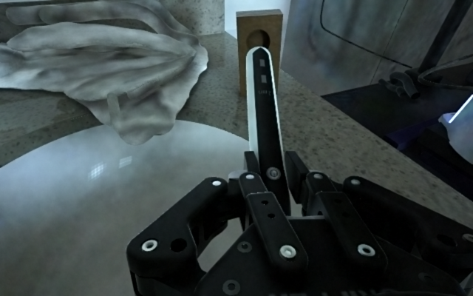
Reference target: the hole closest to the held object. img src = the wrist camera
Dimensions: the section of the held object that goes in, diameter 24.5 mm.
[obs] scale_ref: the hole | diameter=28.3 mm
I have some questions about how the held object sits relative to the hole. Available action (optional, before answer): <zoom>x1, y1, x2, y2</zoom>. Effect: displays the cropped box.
<zoom>180, 0, 310, 130</zoom>
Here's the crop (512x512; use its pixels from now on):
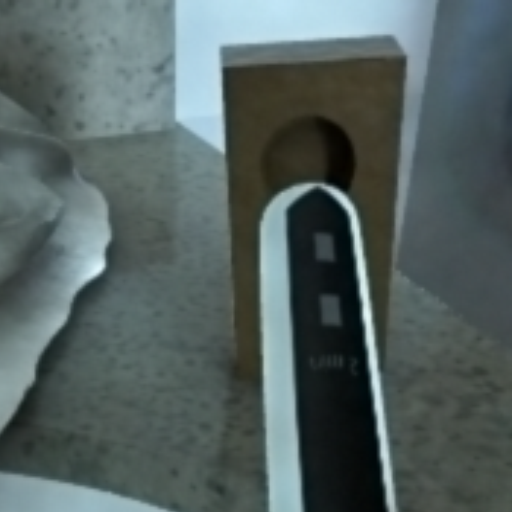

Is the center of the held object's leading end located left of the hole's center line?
yes

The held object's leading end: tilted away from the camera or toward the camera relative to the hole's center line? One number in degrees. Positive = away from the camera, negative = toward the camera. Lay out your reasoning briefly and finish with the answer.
If it were straight, the held object would be seen about 22° from end-on
It's seen about 42° from end-on
Its rear end leans 42 - 22 = 20° away from the camera, so its leading end points toward the camera
Answer: -20

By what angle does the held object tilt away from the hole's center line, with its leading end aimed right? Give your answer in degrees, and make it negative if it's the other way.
+6

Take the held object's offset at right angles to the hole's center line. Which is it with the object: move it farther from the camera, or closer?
Move it farther from the camera, 6.1 mm.

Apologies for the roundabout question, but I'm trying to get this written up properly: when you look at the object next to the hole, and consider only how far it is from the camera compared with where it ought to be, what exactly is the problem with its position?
It's too close to the camera

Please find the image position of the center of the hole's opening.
(307, 168)

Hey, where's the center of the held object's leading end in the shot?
(307, 220)

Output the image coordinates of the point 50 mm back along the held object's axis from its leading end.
(323, 382)

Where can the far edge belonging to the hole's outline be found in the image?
(319, 215)

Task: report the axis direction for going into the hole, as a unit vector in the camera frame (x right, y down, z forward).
[-0.03, -0.67, 0.74]

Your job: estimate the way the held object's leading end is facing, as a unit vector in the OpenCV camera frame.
[-0.03, -0.89, 0.46]

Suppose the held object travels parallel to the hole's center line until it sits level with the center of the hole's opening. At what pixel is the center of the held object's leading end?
(290, 151)

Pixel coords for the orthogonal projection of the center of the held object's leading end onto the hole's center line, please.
(327, 239)

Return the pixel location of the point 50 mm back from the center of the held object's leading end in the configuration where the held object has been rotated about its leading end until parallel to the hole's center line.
(331, 313)
